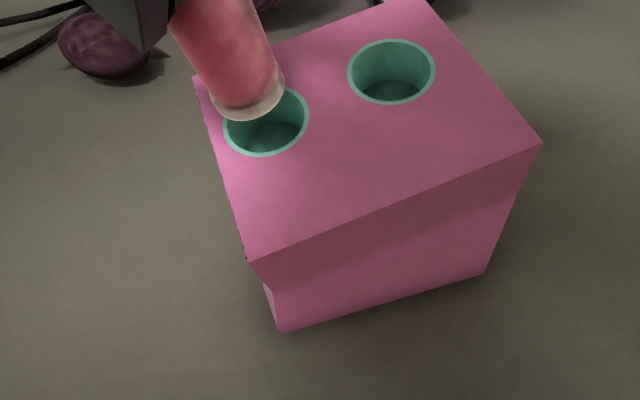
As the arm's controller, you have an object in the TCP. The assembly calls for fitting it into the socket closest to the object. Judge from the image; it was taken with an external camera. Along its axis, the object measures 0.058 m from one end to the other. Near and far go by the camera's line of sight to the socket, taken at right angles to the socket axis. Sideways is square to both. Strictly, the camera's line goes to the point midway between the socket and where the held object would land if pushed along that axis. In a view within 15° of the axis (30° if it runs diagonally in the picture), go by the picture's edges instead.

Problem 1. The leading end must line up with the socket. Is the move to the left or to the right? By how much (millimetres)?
right, 1.2 mm
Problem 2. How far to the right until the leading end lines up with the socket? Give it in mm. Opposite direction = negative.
1.2
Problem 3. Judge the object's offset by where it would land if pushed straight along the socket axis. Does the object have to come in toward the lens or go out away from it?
in
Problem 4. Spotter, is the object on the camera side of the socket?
No
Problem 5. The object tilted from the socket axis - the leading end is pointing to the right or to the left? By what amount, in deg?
right, 4 deg
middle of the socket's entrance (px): [265, 119]
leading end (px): [249, 91]
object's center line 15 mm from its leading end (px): [228, 50]
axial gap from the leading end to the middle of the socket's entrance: 6.0 mm
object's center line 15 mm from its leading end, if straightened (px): [232, 49]
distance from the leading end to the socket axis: 6.2 mm
